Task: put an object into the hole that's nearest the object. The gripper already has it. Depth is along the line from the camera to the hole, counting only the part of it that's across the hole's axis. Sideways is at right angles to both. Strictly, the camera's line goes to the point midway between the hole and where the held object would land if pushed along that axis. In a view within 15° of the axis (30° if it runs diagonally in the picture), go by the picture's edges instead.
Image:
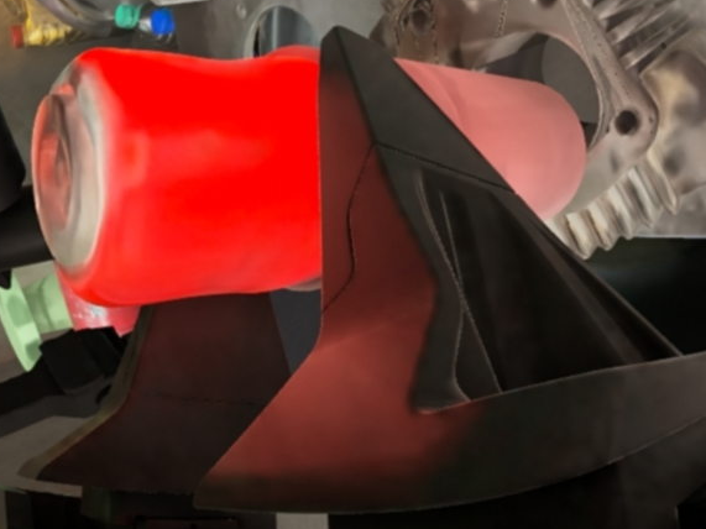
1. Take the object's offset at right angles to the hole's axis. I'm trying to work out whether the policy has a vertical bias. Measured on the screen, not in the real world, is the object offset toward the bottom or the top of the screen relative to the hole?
Bottom

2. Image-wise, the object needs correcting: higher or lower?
Higher

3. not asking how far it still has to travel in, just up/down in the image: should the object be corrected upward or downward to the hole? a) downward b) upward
b

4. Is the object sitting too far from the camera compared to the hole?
Yes

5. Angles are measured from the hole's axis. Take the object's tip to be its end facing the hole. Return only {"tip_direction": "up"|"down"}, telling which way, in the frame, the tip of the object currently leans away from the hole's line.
{"tip_direction": "down"}

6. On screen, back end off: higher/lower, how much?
Higher, 13°
